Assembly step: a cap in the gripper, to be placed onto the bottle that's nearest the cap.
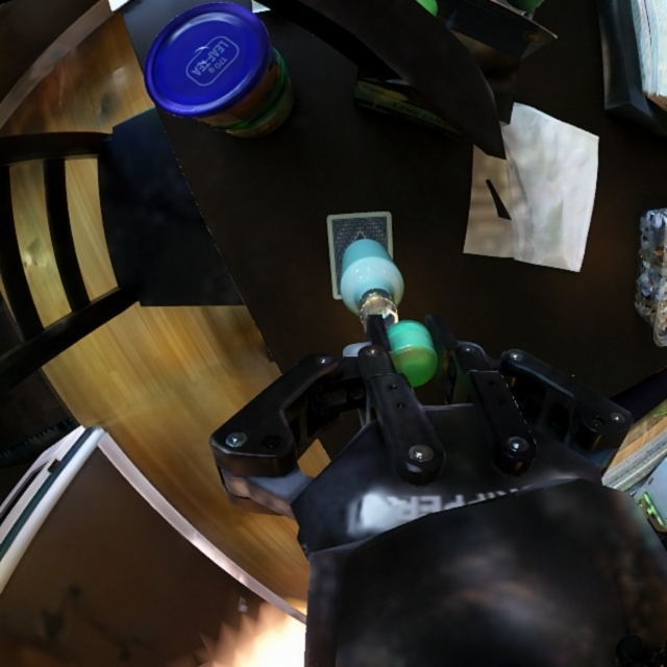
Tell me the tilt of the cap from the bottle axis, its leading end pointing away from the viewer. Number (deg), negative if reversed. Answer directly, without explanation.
-8

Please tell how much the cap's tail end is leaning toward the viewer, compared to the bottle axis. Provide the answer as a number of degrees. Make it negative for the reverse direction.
-8
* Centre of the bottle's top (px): [380, 323]
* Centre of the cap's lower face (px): [405, 342]
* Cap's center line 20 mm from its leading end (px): [412, 367]
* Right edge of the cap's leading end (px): [430, 335]
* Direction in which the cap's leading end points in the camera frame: [0.02, -0.53, 0.85]
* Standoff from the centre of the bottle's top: 27.3 mm
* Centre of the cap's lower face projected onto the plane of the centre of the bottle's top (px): [397, 321]
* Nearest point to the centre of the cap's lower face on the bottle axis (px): [385, 345]
